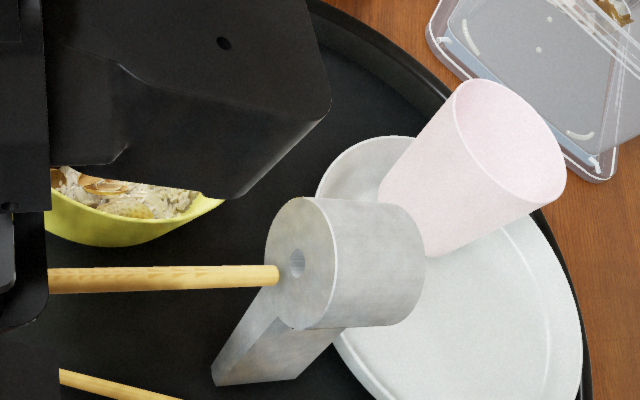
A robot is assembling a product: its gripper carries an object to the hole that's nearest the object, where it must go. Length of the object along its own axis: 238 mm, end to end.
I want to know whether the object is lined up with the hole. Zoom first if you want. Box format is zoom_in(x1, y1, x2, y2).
zoom_in(190, 200, 330, 340)
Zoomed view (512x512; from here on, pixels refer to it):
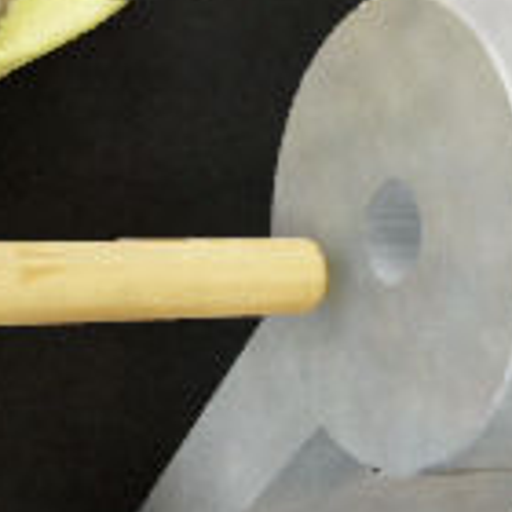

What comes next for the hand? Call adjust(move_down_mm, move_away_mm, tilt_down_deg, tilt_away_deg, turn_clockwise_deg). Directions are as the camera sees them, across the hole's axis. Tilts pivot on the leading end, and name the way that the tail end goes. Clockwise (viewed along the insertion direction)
adjust(-4.4, 2.5, -1, -5, 0)

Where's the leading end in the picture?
(315, 275)

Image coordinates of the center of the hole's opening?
(392, 230)

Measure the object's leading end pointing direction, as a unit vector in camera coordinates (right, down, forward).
[0.87, 0.03, 0.49]

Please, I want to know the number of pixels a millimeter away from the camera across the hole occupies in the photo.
5.4

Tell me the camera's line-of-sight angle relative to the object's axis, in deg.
64.2

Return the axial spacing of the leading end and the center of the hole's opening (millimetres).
10.4

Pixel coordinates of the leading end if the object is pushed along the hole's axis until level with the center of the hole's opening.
(405, 275)
